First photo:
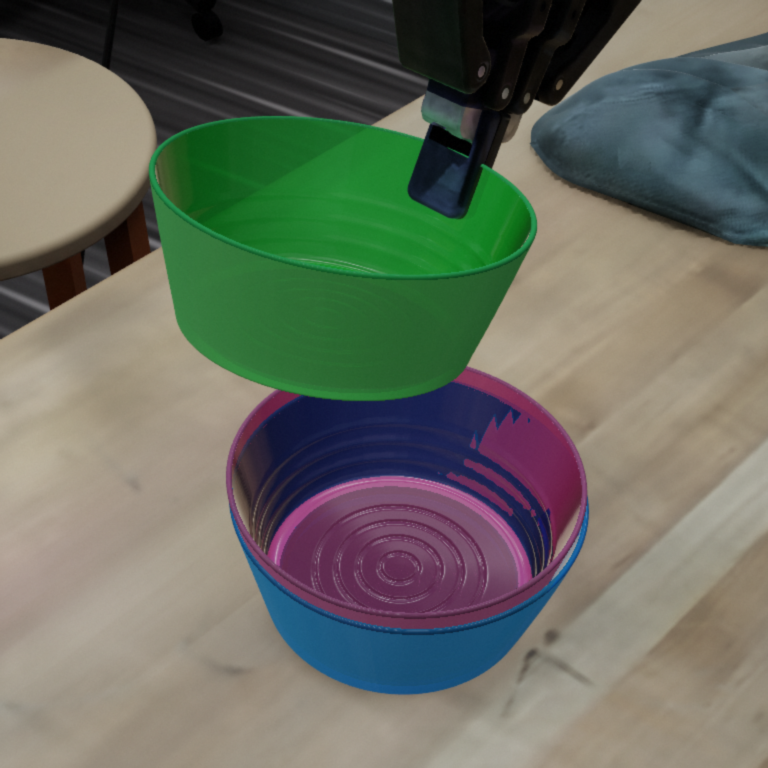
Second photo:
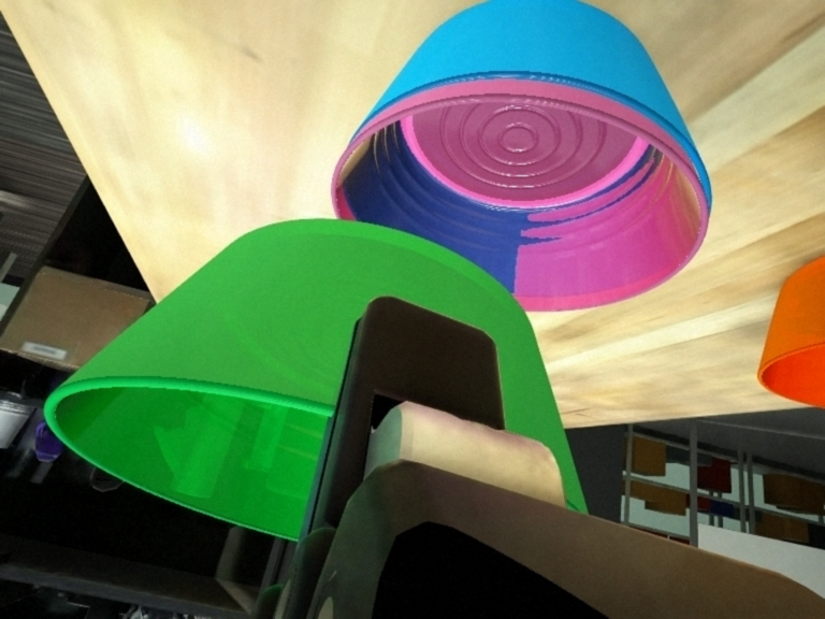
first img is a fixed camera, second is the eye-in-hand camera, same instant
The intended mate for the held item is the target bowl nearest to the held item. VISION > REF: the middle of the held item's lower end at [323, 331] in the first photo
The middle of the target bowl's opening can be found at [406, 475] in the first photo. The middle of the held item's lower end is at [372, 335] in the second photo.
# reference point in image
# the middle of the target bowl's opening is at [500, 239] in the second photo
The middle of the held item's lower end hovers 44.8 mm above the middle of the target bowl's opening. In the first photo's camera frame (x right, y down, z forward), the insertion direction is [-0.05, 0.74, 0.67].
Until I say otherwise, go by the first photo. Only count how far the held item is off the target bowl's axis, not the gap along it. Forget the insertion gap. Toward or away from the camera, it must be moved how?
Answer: Toward the camera
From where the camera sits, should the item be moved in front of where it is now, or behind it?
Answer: in front
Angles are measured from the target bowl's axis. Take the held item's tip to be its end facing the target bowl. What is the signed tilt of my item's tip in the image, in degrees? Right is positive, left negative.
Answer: -6°
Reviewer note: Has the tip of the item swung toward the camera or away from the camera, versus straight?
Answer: The tip has swung 13° toward the camera.
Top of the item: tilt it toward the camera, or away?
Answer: Toward
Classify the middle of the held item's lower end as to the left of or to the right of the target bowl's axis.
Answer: left
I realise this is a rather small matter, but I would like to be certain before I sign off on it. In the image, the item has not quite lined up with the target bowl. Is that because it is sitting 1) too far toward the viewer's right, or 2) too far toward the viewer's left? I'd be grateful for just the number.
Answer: 2
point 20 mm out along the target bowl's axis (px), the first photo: [410, 431]
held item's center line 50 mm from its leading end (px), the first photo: [347, 187]
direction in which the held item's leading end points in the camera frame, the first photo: [-0.17, 0.86, 0.48]
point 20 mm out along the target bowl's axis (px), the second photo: [492, 291]
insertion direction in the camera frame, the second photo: [0.21, -0.91, 0.37]
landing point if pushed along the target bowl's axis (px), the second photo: [404, 211]
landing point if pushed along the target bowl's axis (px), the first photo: [319, 432]
